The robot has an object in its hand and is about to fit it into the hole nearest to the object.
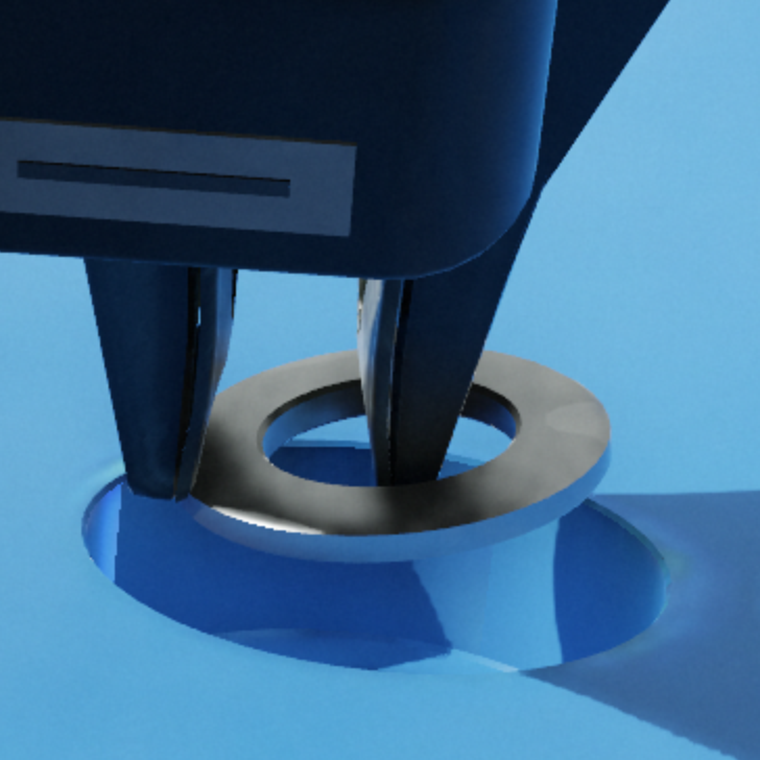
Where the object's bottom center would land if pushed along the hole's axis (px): (381, 554)
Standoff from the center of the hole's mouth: 6.5 mm
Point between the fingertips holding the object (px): (294, 444)

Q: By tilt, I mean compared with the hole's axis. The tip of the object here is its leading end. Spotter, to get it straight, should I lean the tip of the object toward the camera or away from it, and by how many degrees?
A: Toward the camera, 4°

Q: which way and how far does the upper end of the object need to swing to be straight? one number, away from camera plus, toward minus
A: +4°
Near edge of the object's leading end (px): (383, 564)
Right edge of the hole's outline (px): (668, 584)
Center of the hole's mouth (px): (376, 551)
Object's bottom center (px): (391, 467)
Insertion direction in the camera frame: [-0.10, 0.92, 0.37]

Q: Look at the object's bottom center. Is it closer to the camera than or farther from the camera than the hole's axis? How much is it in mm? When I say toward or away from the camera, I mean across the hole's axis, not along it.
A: Closer, 0.4 mm

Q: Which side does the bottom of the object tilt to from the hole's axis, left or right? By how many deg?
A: Right, 10 degrees
